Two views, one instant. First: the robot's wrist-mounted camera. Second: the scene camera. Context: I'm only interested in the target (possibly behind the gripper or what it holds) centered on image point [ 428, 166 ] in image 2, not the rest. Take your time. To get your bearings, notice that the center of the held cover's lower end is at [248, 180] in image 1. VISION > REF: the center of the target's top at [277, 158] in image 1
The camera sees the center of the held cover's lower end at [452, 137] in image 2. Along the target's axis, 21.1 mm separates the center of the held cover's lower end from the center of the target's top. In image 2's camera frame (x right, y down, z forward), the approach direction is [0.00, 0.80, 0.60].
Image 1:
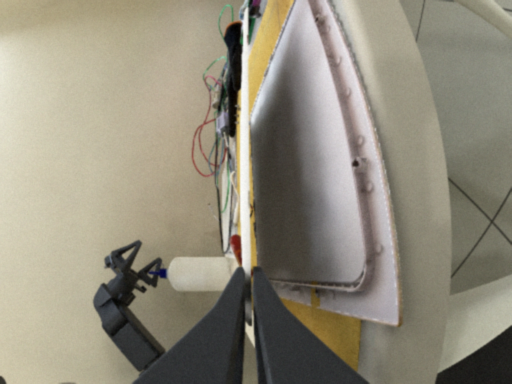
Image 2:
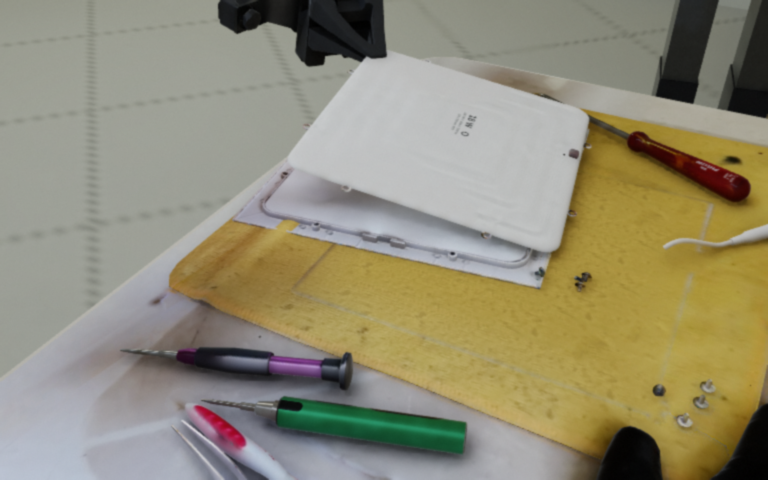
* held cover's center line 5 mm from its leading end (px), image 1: [242, 180]
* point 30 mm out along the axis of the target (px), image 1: [239, 156]
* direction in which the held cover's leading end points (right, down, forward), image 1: [1.00, -0.01, 0.03]
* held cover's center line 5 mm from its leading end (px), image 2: [453, 132]
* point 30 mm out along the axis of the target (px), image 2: [429, 132]
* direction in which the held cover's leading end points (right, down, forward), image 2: [-0.15, 0.73, 0.67]
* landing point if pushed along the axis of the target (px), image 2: [450, 161]
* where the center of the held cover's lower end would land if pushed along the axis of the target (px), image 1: [273, 180]
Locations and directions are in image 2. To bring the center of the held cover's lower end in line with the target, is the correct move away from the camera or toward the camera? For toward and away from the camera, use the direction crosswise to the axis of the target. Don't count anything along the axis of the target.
toward
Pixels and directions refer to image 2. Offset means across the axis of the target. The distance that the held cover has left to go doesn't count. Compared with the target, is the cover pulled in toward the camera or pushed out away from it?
Pushed out
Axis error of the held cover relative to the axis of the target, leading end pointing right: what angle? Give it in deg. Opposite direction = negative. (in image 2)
-9
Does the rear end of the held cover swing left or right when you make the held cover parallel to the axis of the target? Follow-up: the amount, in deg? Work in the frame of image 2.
left, 9 deg
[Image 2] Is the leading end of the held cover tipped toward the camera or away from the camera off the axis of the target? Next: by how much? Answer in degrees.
away, 5 deg
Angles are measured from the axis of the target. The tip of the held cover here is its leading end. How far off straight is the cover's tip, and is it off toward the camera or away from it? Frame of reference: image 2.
5°, away from the camera
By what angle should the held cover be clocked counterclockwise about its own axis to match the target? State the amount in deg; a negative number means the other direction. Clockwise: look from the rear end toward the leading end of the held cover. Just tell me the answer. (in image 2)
-1
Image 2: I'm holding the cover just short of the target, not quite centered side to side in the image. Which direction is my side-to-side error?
Rightward.
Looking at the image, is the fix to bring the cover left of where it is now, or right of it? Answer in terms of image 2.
The fix is to bring it left.
